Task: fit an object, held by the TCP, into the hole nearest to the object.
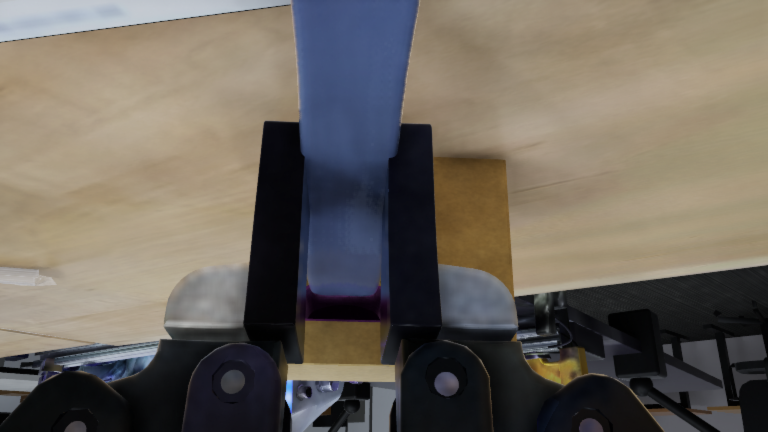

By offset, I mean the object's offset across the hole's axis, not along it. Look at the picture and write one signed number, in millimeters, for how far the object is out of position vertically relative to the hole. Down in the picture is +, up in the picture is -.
-1.6 mm
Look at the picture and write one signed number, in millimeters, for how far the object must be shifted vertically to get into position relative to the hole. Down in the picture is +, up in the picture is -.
+1.6 mm
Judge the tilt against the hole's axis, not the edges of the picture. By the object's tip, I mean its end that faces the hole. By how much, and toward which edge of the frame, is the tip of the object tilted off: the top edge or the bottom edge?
7° toward the bottom edge
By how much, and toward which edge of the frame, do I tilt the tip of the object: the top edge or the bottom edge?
7° toward the top edge
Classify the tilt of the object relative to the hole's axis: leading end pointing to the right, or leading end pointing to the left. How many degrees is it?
0°
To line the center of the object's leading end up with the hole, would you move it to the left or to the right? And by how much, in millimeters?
Right, 0.4 mm
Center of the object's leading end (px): [343, 291]
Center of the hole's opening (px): [344, 299]
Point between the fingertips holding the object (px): [348, 156]
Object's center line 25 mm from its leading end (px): [344, 253]
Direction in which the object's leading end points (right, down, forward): [-0.07, 0.46, 0.88]
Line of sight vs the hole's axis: 13°
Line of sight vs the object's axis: 21°
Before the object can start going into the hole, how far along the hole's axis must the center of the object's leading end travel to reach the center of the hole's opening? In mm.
Unclear when looking along the axis: probably 0 to 7 mm. A look from the side would settle it.
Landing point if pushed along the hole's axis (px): [343, 294]
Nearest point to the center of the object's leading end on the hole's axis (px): [344, 297]
